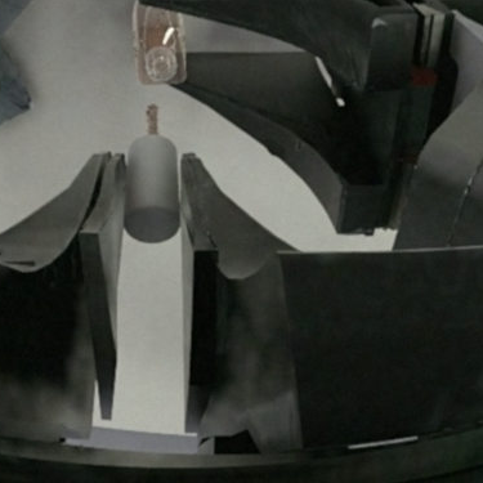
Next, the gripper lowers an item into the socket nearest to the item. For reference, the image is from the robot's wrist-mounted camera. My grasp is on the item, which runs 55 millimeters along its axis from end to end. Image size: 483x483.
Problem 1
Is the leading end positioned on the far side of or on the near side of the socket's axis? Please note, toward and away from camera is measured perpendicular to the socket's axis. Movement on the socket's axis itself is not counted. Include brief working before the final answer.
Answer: Leading end at (152, 107), socket at (161, 69)
Gap along the axis ≈ 21.0 mm
Pushed straight in, it lands at (152, 79)
Its miss has a component of 9.5 px to the far side
Scale that way ≈ 2.41 px/mm
Offset = 9.5 / 2.41 = 3.9 mm
Answer: far side

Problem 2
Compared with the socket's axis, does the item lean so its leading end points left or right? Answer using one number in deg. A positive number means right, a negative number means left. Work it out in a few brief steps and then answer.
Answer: Leading end at (152, 107)
50 mm back along its center line: (151, 215)
If it were straight, that would be at (152, 206)
The difference has a component of 0.9 px left
At about 3.89 px/mm, that's 0.9 / 3.89 = 0.2 mm
Its rear end leans asin(0.2 / 50) = 0° that way
Answer: 0

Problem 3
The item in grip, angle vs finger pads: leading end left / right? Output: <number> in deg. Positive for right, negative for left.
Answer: -1

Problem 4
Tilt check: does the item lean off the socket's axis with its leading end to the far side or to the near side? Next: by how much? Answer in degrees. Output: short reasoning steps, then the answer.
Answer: Leading end at (152, 107)
50 mm back along its center line: (151, 215)
If it were straight, that would be at (152, 206)
The difference has a component of 8.9 px to the far side
At about 2.87 px/mm, that's 8.9 / 2.87 = 3.1 mm
Its rear end leans asin(3.1 / 50) = 4° that way, so its leading end points to the near side
Answer: near side, 4 degrees

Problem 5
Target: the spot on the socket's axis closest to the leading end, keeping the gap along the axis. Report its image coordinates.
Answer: (162, 97)
